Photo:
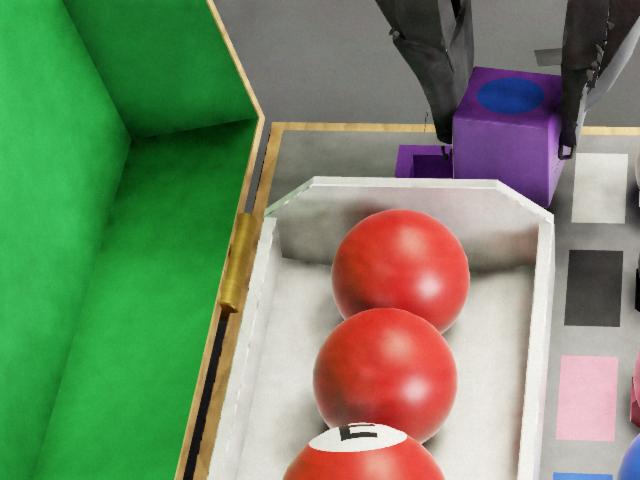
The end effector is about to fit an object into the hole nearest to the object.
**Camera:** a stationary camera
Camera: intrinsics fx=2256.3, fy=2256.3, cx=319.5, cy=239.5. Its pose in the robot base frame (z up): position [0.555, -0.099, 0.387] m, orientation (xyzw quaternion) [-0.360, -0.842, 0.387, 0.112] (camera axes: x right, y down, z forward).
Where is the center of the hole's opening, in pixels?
(461, 190)

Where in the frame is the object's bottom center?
(511, 176)

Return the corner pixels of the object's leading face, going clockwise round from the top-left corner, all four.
(475, 144), (567, 155), (548, 209), (452, 198)

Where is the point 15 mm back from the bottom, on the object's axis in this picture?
(510, 121)

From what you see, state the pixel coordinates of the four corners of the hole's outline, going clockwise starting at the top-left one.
(413, 153), (520, 156), (511, 229), (400, 225)

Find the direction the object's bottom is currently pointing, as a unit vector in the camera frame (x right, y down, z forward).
[0.05, 0.80, 0.59]

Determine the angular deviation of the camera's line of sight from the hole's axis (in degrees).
48

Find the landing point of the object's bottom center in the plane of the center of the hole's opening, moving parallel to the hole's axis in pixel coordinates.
(511, 196)

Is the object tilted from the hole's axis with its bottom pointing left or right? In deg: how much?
2 degrees left

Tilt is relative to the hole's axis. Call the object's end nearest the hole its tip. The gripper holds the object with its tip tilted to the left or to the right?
The tip is tilted to the left.

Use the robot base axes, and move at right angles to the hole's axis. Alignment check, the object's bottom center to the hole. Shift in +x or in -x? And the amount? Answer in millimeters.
6 mm +x

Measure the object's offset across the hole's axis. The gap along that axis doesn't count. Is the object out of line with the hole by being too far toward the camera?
Yes

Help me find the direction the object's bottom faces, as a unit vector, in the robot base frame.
[0.10, 0.05, -0.99]

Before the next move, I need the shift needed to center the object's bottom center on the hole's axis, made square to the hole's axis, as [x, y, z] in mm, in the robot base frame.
[6.2, -10.2, 0.0]

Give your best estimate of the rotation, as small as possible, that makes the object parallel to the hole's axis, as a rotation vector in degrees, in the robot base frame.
[-3, 6, 0]

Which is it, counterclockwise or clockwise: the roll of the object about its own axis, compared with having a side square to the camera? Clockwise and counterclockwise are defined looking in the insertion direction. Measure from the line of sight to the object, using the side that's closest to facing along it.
Clockwise

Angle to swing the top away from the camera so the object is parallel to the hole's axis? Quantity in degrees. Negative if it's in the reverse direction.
-6

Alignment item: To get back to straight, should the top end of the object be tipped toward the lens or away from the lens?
The top end should be tipped 6° toward the lens.

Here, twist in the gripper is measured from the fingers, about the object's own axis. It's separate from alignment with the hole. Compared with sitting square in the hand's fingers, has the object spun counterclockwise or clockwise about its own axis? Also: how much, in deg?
0 degrees

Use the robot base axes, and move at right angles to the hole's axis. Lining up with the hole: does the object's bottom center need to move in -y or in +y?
-y

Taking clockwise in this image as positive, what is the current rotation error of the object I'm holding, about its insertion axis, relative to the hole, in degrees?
+7°

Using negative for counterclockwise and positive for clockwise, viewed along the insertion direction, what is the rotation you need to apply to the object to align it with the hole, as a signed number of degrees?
-7°

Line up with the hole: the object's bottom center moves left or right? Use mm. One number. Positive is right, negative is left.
-12

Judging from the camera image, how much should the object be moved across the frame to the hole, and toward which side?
12 mm toward the left

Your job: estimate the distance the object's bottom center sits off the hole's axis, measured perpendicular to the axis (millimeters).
12
